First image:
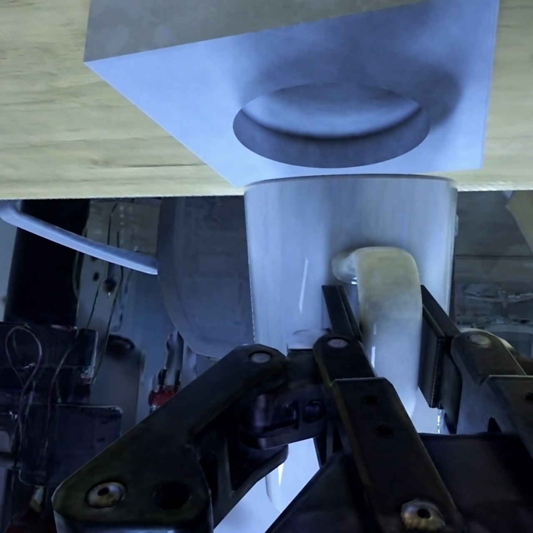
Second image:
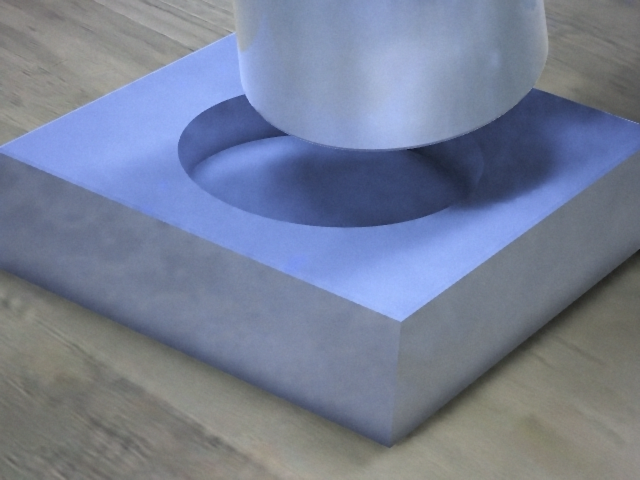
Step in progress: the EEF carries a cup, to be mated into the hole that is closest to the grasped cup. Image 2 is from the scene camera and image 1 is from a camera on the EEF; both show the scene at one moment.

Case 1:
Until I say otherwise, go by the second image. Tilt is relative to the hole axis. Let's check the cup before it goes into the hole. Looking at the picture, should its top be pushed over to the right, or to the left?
Right
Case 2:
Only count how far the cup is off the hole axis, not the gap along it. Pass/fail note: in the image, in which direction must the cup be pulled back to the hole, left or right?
Left
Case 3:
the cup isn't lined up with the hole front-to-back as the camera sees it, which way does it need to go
forward, toward the camera
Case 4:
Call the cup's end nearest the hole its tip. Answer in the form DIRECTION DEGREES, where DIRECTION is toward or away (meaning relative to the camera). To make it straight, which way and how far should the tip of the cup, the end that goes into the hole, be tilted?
toward 11.1
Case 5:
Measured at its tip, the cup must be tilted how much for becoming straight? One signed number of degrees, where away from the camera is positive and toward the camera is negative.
-11.1°
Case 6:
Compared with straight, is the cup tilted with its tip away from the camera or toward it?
It's tilted with its tip away from the camera.
